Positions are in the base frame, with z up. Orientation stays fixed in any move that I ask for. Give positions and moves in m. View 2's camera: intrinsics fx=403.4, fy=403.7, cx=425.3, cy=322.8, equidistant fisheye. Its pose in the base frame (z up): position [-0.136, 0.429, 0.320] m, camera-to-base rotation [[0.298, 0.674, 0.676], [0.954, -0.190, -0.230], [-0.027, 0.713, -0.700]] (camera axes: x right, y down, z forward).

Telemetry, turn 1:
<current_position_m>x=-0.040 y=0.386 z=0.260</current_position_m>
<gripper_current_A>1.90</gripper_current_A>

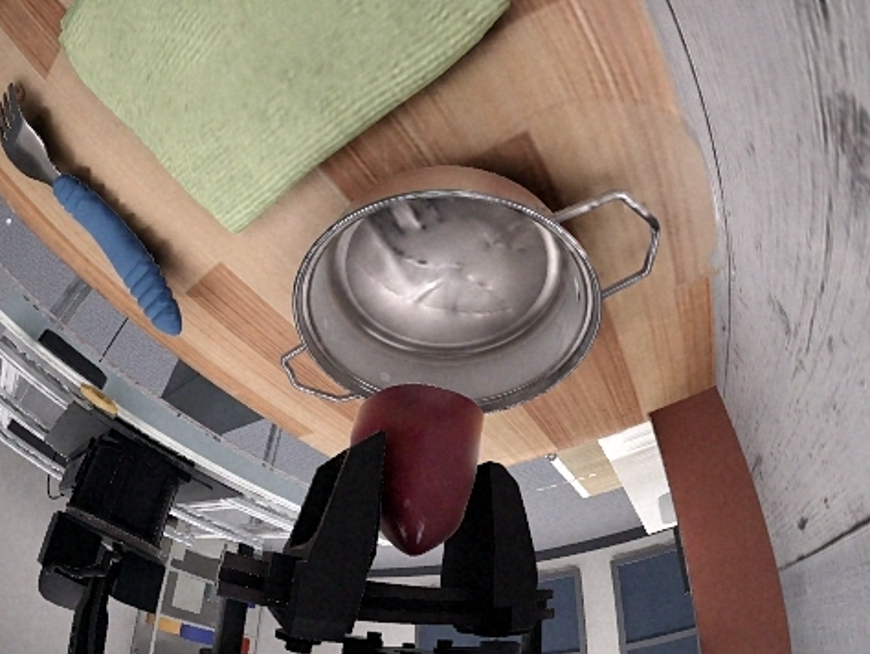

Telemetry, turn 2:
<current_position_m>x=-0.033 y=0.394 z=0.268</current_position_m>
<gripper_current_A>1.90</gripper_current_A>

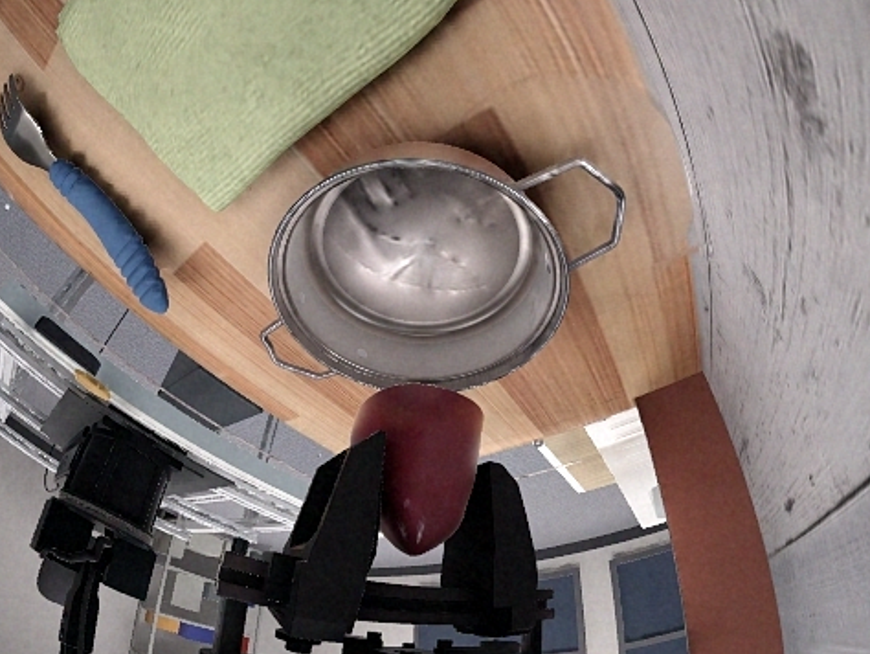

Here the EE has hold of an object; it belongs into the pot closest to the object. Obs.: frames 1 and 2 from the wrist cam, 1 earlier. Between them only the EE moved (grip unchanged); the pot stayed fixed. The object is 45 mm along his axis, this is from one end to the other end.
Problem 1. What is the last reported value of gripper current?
1.90 A
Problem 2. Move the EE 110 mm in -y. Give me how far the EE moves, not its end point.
x=0.000 y=-0.110 z=0.000
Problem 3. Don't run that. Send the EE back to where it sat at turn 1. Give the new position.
x=-0.040 y=0.386 z=0.260
